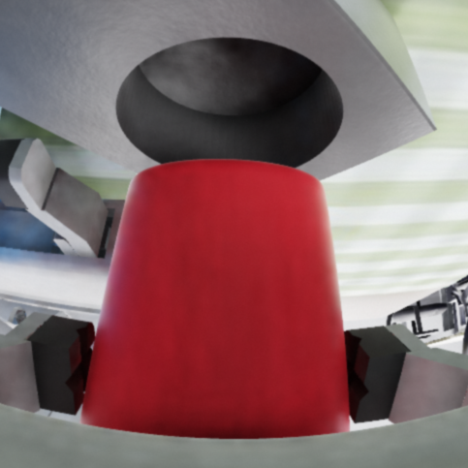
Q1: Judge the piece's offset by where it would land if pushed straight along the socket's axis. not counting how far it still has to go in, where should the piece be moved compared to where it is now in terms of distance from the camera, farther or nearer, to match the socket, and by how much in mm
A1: nearer, 10.6 mm
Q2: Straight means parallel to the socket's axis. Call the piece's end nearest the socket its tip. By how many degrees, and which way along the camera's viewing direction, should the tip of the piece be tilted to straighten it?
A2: 13° away from the camera
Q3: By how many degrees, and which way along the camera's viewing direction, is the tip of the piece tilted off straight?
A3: 13° toward the camera
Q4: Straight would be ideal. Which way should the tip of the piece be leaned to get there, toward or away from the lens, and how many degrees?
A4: Away from the lens, 13°
